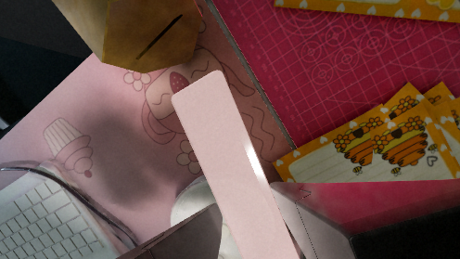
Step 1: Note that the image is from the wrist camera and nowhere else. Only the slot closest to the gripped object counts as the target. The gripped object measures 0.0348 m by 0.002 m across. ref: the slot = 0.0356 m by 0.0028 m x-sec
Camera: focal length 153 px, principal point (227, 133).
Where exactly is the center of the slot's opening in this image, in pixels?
(158, 37)
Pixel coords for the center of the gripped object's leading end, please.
(193, 83)
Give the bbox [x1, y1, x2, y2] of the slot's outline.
[136, 15, 182, 59]
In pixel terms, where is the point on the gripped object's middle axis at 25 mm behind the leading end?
(211, 126)
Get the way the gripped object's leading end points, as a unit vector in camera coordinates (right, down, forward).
[-0.39, -0.92, -0.09]
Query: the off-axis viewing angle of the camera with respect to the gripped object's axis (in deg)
74.0
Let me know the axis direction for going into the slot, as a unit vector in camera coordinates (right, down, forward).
[-0.59, -0.80, -0.10]
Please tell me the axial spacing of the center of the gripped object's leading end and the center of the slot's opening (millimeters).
32.5
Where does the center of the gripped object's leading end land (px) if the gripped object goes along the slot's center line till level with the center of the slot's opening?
(154, 31)
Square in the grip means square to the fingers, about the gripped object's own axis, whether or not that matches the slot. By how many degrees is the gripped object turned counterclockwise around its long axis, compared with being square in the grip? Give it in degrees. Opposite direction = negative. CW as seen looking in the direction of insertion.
15.6
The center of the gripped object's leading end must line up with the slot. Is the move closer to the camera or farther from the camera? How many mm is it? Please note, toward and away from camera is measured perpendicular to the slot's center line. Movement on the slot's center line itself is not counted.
5.6 mm farther
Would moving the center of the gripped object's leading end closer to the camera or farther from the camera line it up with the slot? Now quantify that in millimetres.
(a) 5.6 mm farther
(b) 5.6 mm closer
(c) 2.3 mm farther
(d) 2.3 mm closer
a
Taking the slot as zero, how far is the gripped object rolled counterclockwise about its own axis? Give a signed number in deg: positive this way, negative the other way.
12.3
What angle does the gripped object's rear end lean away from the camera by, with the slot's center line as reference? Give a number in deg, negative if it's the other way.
-0.5
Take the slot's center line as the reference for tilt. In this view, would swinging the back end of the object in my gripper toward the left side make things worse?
Yes
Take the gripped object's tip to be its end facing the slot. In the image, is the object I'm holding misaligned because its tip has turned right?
Yes
